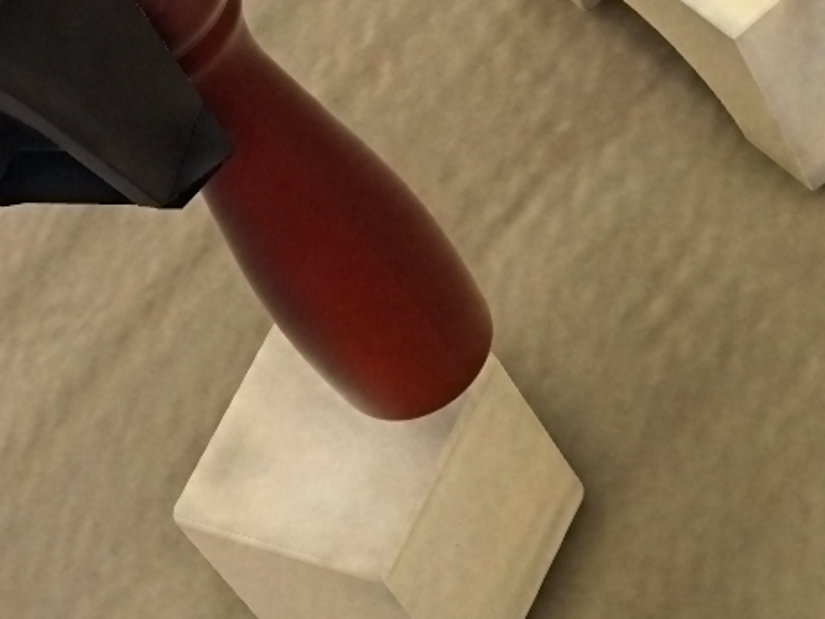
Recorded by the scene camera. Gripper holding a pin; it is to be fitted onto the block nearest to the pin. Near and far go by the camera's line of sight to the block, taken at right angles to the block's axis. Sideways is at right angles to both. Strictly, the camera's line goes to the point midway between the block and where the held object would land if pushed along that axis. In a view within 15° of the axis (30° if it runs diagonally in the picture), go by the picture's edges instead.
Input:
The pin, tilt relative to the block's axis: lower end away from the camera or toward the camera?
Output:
Away
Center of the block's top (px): (326, 432)
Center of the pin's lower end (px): (415, 349)
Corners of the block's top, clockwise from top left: (279, 301), (494, 347), (378, 577), (163, 515)
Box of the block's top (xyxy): [163, 301, 494, 577]
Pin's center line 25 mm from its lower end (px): (314, 217)
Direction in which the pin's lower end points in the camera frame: [0.47, 0.54, 0.70]
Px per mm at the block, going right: 9.2
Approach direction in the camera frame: [0.48, 0.55, 0.68]
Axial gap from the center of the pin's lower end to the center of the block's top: 9.1 mm
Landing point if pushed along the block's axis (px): (450, 394)
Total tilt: 2°
